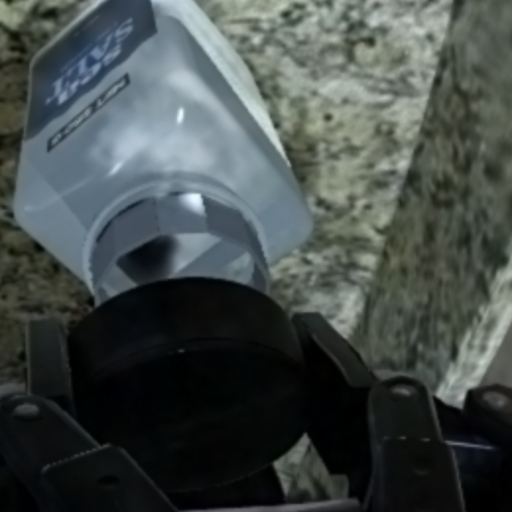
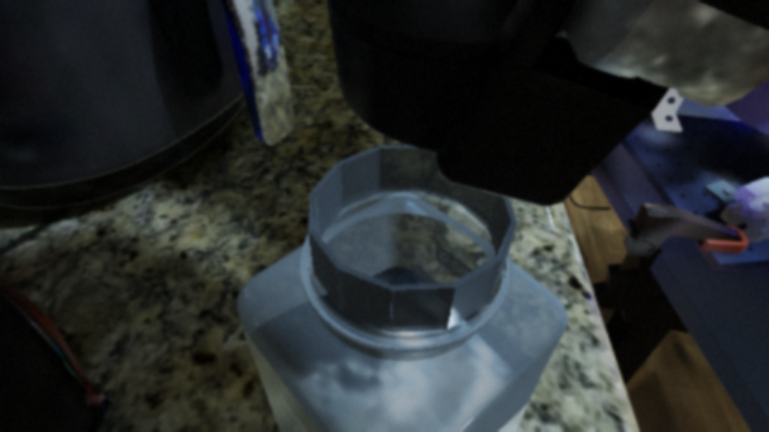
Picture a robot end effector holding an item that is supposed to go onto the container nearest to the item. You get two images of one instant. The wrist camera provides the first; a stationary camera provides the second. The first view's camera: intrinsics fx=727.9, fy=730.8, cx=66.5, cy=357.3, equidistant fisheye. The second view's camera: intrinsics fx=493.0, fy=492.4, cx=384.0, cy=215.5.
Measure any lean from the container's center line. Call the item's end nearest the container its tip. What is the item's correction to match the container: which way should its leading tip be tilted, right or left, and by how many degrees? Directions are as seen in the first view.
Right, 2 degrees
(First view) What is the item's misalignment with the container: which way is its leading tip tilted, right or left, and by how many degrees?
Left, 2 degrees
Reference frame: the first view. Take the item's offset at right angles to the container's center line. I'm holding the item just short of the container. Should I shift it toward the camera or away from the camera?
I should shift it away from the camera.
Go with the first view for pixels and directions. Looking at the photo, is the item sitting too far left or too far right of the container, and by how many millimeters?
Too far left, 3.1 mm
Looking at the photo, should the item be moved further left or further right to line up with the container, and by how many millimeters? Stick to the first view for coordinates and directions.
Further right, 3.1 mm
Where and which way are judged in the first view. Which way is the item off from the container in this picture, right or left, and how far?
Left, 3.1 mm
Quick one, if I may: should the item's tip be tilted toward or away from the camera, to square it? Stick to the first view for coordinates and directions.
Away
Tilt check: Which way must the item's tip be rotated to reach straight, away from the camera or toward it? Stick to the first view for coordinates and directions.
The tip must be rotated 6° away from the camera.
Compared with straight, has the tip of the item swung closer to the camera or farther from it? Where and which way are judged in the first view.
closer
